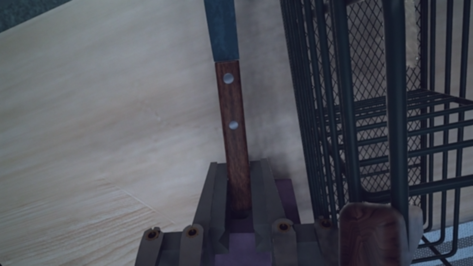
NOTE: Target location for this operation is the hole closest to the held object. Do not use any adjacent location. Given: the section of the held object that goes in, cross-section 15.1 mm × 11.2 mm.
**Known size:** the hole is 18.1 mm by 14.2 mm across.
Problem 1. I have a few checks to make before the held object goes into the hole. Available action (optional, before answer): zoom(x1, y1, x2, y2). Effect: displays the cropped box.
zoom(210, 130, 310, 230)
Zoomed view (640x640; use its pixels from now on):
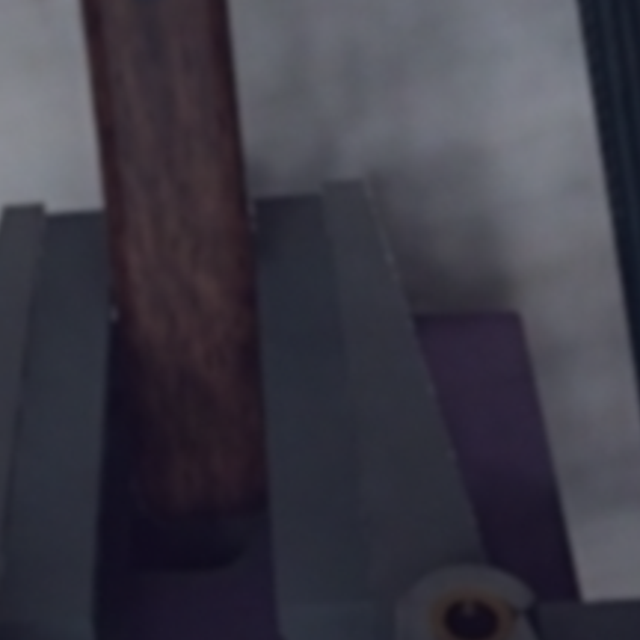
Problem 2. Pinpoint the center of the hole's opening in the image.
(162, 530)
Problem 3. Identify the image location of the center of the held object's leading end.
(209, 504)
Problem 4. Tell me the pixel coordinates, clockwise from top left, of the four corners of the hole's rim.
(87, 493), (250, 489), (244, 570), (68, 573)
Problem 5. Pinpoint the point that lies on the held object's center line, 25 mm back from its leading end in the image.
(187, 299)
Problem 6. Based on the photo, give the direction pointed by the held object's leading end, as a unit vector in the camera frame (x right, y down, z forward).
[0.10, 0.94, 0.34]
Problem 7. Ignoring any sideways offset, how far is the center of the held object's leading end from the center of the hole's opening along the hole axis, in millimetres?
0.9 mm
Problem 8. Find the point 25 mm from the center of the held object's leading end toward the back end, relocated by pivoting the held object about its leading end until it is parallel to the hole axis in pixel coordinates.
(189, 295)
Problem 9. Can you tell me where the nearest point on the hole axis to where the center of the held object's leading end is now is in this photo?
(161, 522)
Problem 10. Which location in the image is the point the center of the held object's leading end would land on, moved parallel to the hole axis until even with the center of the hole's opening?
(210, 512)
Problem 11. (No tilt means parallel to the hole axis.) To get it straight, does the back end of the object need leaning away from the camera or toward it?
Away from the camera
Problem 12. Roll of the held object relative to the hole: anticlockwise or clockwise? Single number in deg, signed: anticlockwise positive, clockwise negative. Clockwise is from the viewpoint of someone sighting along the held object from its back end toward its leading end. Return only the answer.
7.0
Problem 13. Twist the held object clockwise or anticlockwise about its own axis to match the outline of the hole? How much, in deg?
7.0° clockwise
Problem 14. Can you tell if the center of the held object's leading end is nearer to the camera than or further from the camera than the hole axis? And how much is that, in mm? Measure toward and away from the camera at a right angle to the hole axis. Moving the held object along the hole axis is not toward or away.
2.3 mm further
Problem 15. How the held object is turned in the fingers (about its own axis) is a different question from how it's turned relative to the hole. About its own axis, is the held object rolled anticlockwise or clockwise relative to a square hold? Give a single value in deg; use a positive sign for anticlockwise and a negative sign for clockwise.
3.1
